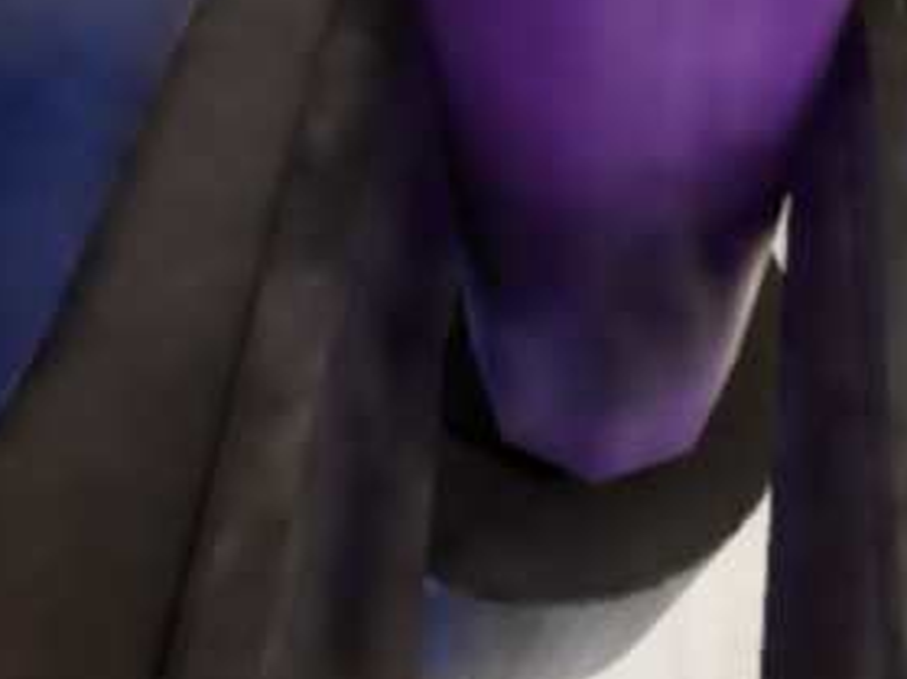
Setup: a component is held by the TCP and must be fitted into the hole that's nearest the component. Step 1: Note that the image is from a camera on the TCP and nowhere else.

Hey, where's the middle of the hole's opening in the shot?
[554, 343]
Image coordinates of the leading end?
[603, 355]
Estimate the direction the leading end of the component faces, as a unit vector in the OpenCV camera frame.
[-0.08, 0.38, 0.92]
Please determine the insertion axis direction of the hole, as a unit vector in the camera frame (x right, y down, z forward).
[-0.18, 0.41, 0.89]
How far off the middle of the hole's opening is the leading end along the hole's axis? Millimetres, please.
4.3 mm
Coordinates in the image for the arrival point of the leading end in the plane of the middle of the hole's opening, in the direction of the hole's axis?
[594, 378]
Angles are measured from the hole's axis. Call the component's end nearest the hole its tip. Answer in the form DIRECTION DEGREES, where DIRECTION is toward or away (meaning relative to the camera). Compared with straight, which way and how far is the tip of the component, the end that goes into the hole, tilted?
away 4
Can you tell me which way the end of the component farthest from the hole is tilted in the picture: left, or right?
Left
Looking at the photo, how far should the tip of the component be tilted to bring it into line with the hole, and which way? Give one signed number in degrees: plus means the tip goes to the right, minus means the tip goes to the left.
-5°
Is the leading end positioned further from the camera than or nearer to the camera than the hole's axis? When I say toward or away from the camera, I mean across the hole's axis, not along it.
nearer
